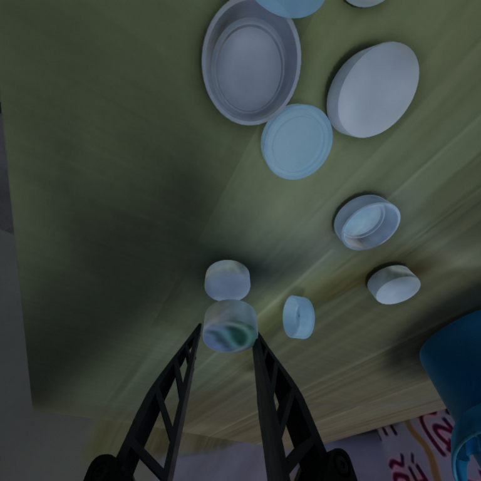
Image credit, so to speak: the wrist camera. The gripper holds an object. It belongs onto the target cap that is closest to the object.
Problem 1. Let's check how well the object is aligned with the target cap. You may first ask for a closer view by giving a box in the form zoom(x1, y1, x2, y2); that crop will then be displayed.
zoom(170, 230, 290, 350)
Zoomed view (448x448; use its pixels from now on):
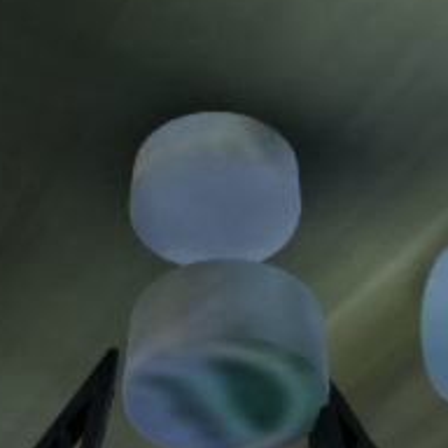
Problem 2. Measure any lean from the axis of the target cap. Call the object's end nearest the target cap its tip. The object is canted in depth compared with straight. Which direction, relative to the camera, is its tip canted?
Away from the camera
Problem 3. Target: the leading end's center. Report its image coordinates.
(227,324)
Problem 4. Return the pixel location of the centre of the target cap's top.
(214,218)
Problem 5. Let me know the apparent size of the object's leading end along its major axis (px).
191 px
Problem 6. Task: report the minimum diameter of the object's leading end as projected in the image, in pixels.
126 px
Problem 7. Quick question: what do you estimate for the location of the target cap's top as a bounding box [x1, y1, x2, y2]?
[129, 155, 300, 272]
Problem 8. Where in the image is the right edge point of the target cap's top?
(300,219)
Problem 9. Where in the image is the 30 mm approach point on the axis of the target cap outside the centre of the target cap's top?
(209,358)
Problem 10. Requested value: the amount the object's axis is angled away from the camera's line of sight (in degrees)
52.0°
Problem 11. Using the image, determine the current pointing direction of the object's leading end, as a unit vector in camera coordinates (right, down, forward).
[-0.03, -0.51, 0.86]
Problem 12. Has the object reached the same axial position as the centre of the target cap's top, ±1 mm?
no
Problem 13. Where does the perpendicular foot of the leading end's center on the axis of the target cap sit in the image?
(210,323)
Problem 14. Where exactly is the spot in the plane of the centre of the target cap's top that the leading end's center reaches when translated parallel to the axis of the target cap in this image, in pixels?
(229,219)
